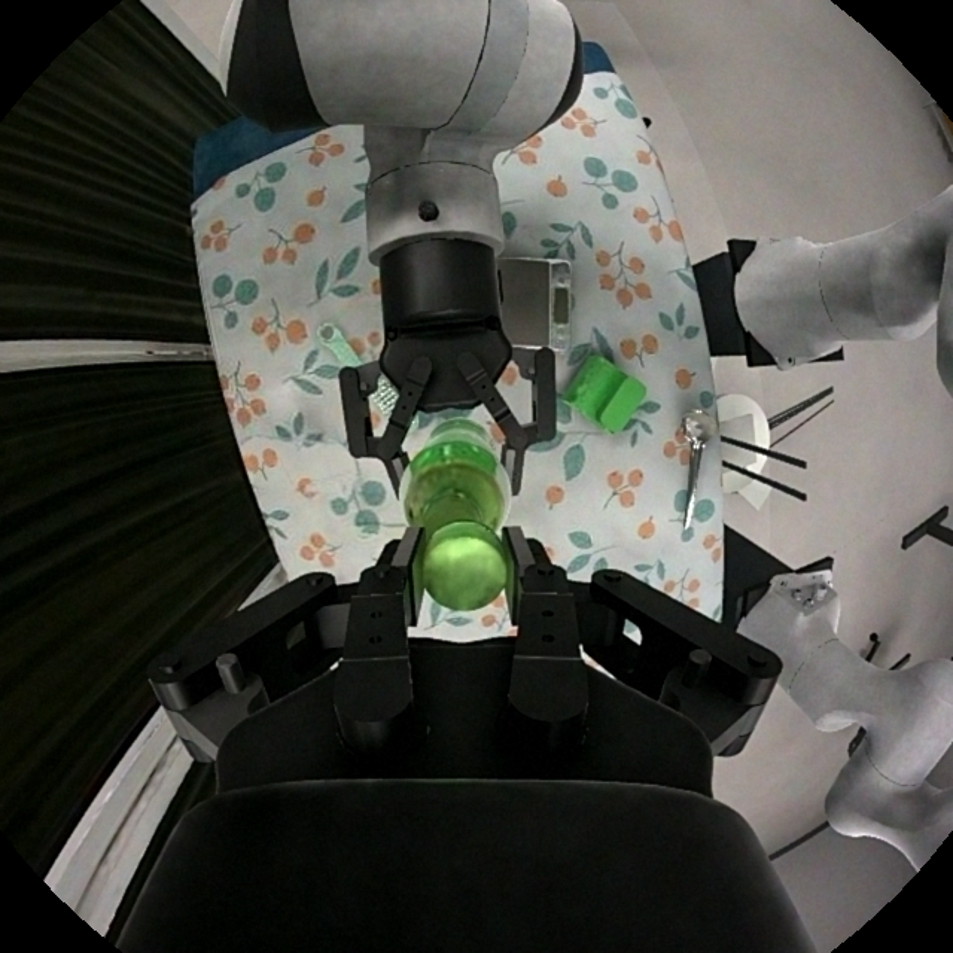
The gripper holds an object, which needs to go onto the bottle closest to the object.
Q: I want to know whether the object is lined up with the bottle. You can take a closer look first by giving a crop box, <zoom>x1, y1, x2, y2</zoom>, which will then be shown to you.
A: <zoom>390, 470, 540, 620</zoom>
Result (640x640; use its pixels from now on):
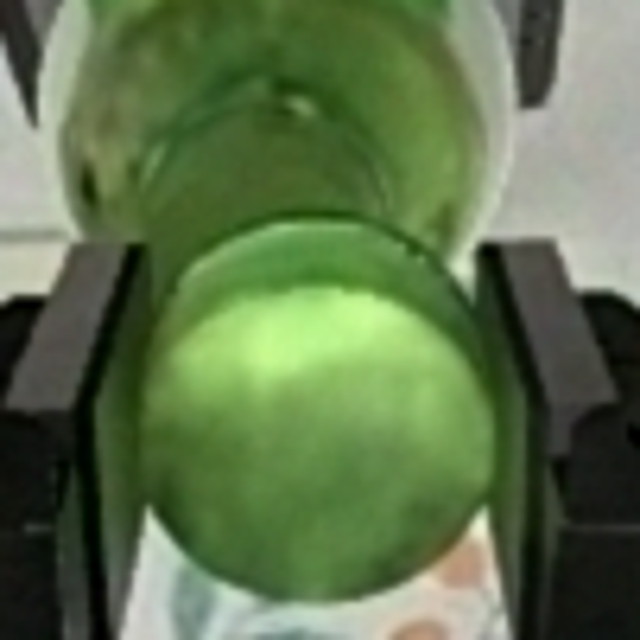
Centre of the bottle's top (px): [260, 282]
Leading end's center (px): [315, 368]
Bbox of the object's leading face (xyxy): [146, 208, 483, 515]
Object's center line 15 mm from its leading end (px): [315, 446]
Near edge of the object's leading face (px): [328, 208]
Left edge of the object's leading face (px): [145, 355]
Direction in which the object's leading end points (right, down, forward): [-0.03, -0.24, 0.97]
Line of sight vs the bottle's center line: 22°
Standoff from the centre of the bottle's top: 19.6 mm
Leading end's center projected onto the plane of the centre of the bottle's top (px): [318, 284]
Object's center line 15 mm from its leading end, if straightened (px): [312, 446]
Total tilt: 1°
